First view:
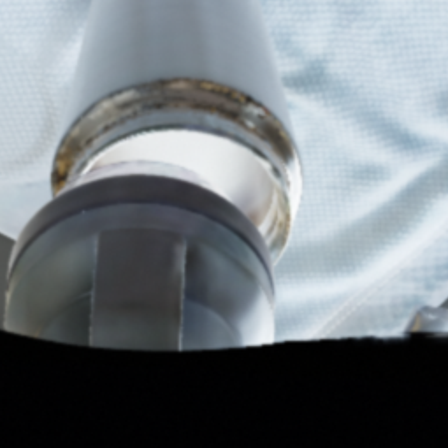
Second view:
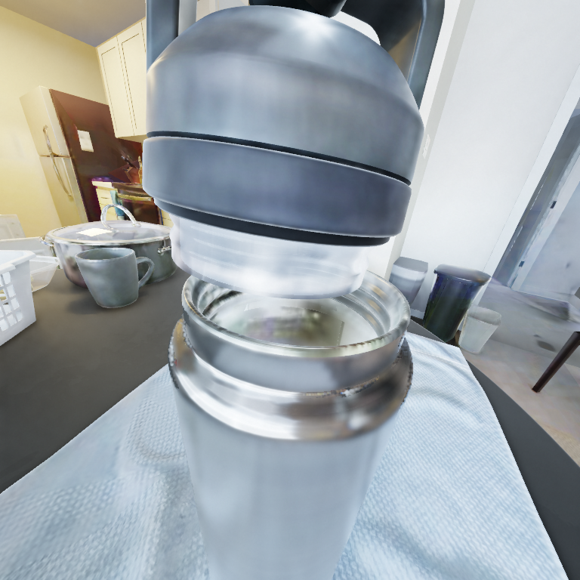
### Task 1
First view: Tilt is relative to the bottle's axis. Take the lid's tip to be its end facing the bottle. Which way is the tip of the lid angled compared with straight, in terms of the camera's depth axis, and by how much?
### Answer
Away from the camera, 5°
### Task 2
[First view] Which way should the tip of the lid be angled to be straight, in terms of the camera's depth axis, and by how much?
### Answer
Toward the camera, 5°
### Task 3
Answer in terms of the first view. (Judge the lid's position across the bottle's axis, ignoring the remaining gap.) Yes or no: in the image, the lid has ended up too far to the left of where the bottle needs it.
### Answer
Yes
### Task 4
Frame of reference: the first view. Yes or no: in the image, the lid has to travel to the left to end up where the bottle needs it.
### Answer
No
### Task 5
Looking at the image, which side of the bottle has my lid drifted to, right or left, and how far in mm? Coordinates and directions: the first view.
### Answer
Left, 11 mm
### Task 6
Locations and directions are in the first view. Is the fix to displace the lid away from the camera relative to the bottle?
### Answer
No
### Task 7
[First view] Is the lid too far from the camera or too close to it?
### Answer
Too far from the camera, by 7 mm.
